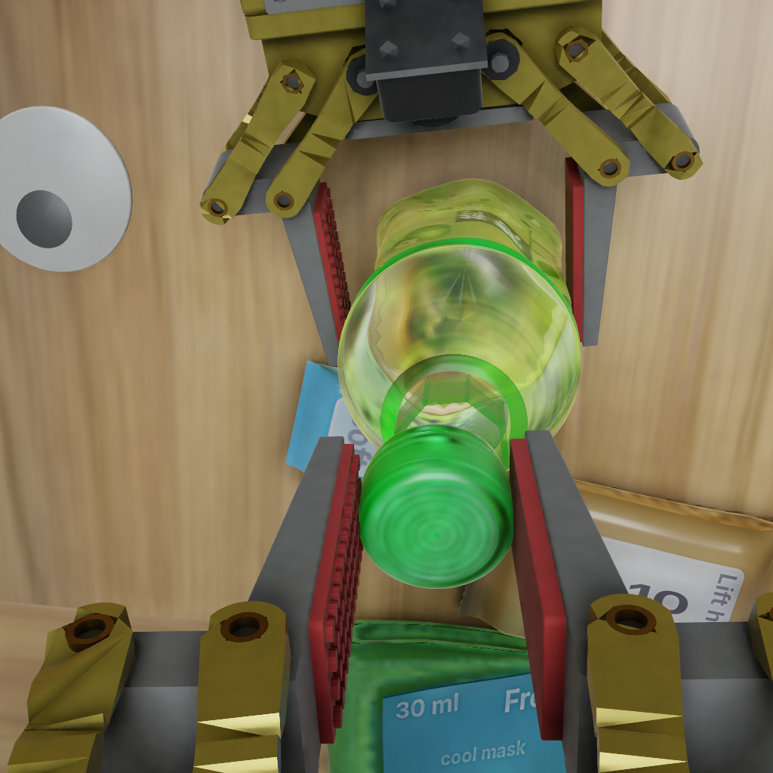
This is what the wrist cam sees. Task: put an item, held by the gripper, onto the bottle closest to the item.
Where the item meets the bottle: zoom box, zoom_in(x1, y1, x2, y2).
zoom_in(310, 380, 560, 630)
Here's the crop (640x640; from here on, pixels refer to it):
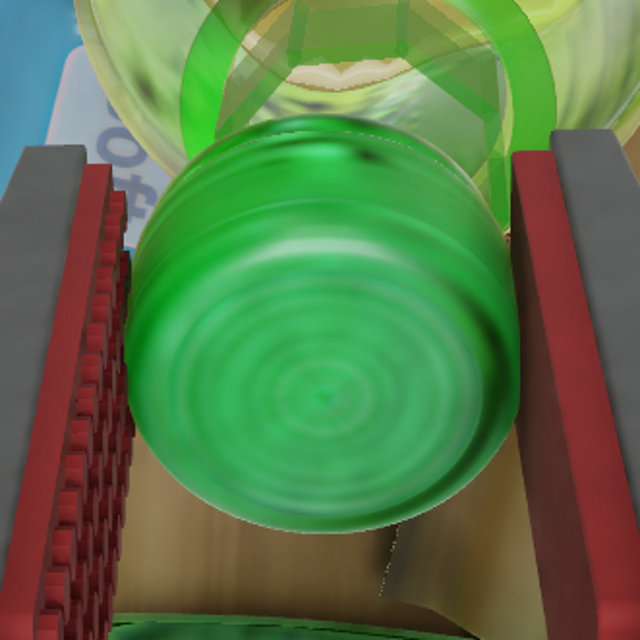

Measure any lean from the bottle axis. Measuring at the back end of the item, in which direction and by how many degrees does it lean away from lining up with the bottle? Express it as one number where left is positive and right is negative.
-4°

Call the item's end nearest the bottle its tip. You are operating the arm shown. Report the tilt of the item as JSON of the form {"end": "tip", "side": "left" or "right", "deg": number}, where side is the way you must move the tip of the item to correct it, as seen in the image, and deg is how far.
{"end": "tip", "side": "right", "deg": 4}

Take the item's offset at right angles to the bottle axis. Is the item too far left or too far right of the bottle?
left

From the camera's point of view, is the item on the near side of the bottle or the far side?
The far side.

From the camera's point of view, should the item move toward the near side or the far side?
Toward the near side.

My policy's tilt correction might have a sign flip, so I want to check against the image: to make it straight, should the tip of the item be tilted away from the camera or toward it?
The tip should be tilted away from the camera.

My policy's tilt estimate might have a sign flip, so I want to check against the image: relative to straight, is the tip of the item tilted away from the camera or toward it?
The tip is tilted toward the camera.

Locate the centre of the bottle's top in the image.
[361, 178]

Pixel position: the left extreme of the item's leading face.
[143, 251]

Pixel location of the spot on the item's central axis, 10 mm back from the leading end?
[322, 338]

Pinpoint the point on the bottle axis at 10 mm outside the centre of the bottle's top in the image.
[357, 230]

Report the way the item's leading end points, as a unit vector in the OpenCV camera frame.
[0.03, -0.49, 0.87]

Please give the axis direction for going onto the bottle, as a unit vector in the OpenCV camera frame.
[0.10, -0.33, 0.94]

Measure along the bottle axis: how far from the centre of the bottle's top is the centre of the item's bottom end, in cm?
0.47 cm

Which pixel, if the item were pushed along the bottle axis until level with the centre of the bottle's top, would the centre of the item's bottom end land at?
[323, 236]

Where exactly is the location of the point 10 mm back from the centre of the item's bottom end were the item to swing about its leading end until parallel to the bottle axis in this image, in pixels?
[314, 318]

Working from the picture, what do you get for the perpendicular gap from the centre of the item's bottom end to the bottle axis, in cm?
0.60
